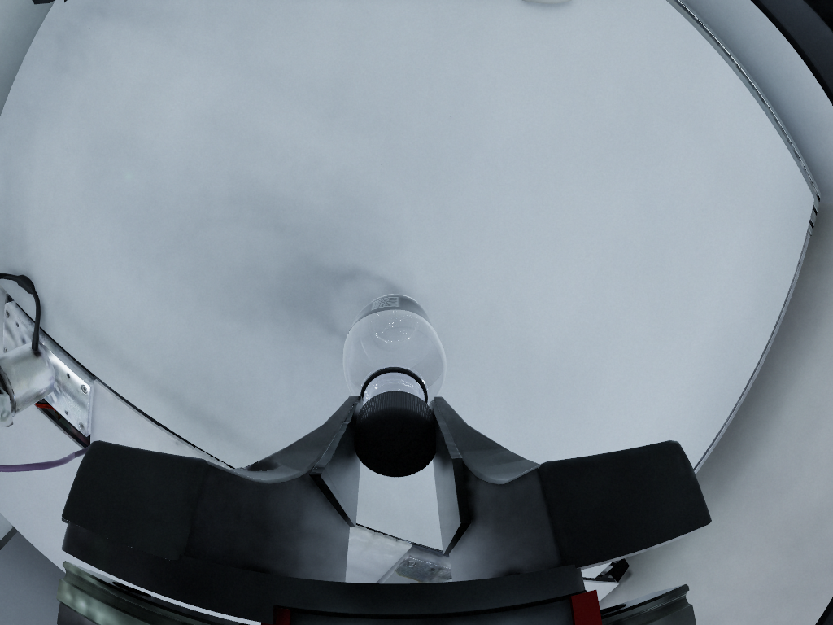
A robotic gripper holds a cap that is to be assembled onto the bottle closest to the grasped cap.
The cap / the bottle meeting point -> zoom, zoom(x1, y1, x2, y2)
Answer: zoom(330, 340, 470, 480)
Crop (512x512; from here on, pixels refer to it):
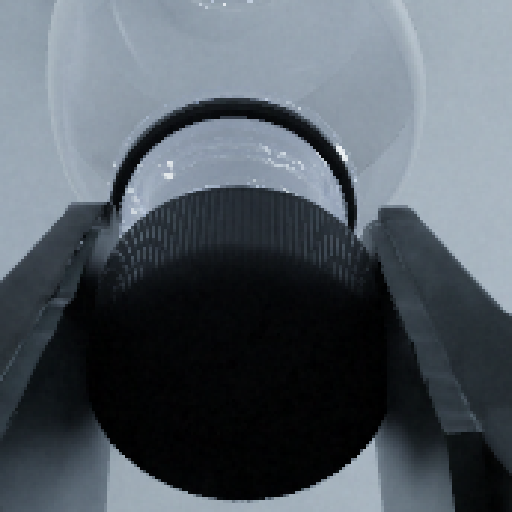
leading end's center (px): (240, 313)
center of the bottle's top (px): (234, 272)
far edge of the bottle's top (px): (236, 363)
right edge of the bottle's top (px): (343, 270)
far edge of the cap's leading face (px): (243, 428)
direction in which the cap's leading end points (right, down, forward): [-0.04, -0.23, 0.97]
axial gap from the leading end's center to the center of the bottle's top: 14.4 mm
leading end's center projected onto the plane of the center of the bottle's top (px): (239, 248)

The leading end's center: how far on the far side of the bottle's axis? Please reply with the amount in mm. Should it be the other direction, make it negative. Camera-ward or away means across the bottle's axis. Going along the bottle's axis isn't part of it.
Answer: -3.2

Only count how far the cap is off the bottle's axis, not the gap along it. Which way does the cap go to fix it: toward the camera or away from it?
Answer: Away from the camera, 3.2 mm.

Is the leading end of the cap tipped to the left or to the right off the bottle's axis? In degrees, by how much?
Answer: right, 1.2°
